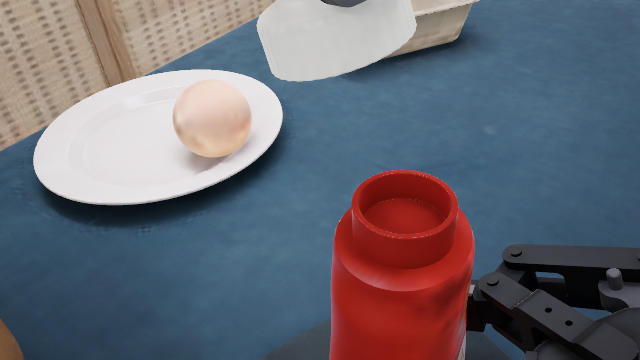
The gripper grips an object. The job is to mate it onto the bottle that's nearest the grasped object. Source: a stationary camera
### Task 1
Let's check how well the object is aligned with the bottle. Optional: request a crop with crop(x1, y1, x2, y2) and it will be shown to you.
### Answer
crop(210, 0, 560, 350)
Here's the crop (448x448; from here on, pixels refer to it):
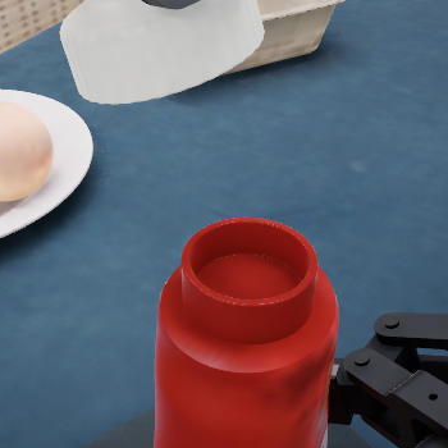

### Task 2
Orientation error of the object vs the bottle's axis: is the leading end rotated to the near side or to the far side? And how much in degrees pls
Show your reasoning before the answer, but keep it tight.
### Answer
Leading end at (169, 60)
10 mm back along its center line: (154, 11)
If it were straight, that would be at (167, 11)
The difference has a component of 1.5 px to the far side
At about 1.91 px/mm, that's 1.5 / 1.91 = 0.8 mm
Its top leans asin(0.8 / 10) = 5° that way, so its leading end points to the near side
Final answer: Near side, 5 deg

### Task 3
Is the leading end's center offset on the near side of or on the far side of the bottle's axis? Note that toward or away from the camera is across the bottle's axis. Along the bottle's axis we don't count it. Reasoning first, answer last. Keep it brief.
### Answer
Leading end at (169, 60), bottle at (248, 257)
Gap along the axis ≈ 41.0 mm
Pushed straight on, it lands at (176, 220)
Its miss has a component of 36.7 px to the far side
Scale that way ≈ 2.73 px/mm
Offset = 36.7 / 2.73 = 13.4 mm
Final answer: Far side

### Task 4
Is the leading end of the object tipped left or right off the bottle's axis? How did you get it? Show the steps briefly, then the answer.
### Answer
Leading end at (169, 60)
10 mm back along its center line: (154, 11)
If it were straight, that would be at (167, 11)
The difference has a component of 12.7 px left
At about 5.16 px/mm, that's 12.7 / 5.16 = 2.5 mm
Its top leans asin(2.5 / 10) = 14° that way, so its leading end points right
Final answer: Right

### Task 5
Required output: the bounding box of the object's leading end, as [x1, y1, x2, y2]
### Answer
[79, 20, 264, 105]

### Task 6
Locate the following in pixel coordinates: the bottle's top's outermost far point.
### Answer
(245, 216)

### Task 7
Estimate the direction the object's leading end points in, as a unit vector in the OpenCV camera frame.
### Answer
[0.30, 0.81, 0.51]

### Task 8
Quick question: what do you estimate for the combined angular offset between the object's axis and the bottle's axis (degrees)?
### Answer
15 deg
